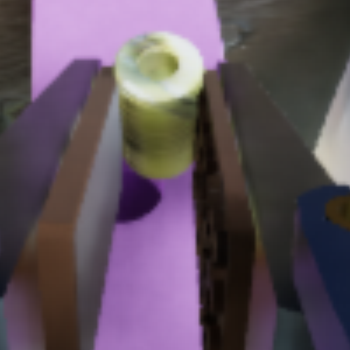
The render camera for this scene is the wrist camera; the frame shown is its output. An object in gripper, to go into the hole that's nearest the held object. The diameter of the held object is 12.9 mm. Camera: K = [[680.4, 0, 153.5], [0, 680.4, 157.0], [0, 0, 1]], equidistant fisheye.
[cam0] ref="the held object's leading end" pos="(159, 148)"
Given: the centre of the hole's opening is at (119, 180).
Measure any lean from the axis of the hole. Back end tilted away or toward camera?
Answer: away
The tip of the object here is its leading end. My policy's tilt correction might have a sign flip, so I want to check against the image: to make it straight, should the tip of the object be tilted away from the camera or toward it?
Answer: The tip should be tilted away from the camera.
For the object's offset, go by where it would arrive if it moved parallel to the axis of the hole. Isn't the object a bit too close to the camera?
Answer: No
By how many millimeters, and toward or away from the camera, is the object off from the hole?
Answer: 2 mm away from the camera.
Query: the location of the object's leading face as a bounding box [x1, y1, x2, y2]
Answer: [121, 116, 197, 181]
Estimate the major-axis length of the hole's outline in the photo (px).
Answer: 90 px
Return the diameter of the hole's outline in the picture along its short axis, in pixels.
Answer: 83 px
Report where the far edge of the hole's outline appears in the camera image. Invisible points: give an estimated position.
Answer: (118, 139)
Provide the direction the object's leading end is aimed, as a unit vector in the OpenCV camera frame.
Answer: [0.01, 0.51, 0.86]
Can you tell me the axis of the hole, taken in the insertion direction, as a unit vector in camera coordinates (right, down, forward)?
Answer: [0.01, 0.44, 0.90]
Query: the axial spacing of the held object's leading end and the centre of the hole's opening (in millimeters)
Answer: 8 mm
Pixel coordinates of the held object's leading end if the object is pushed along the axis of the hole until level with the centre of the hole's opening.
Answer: (159, 168)
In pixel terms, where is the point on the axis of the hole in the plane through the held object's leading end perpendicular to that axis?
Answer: (117, 160)
